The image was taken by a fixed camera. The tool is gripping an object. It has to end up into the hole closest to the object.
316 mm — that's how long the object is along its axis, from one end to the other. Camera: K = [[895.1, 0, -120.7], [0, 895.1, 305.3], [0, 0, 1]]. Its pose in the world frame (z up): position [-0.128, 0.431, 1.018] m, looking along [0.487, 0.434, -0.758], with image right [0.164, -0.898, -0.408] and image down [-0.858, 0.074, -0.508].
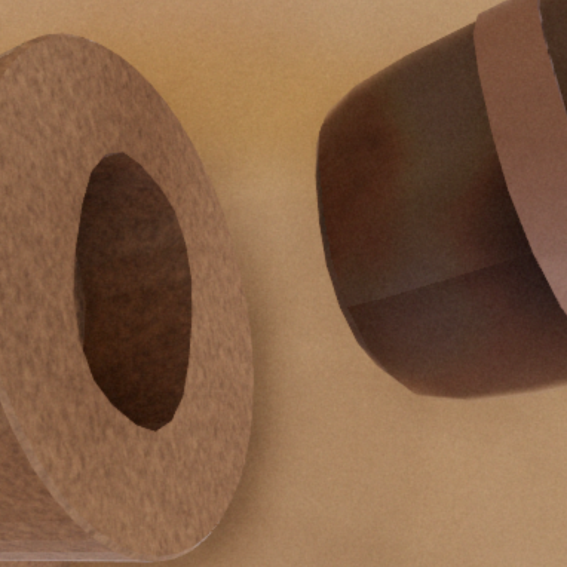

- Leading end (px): (372, 250)
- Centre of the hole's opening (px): (138, 286)
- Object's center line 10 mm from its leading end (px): (491, 207)
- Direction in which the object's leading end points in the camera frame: [-0.60, 0.31, 0.74]
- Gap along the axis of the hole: 25.9 mm
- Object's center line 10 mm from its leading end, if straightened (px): (499, 223)
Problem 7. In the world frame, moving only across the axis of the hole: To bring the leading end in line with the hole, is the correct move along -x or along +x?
+x
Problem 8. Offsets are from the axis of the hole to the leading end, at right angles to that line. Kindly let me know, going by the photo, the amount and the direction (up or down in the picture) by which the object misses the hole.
Down, 1.5 mm
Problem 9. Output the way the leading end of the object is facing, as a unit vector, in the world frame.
[-0.01, 0.88, -0.47]
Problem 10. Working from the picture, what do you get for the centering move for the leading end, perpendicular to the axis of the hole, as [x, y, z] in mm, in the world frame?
[3.6, -1.1, -2.4]
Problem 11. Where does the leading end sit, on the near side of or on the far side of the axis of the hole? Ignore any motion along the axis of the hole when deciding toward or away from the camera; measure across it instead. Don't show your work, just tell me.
Near side
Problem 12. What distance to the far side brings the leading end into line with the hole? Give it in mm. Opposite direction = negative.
4.2
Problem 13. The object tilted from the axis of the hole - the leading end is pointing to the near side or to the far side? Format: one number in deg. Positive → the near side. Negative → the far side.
-5
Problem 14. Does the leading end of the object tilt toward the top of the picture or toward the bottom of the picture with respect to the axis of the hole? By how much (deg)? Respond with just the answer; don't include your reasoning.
Down, 8°
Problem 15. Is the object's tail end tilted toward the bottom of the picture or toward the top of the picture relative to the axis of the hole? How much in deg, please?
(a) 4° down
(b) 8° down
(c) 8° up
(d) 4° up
c
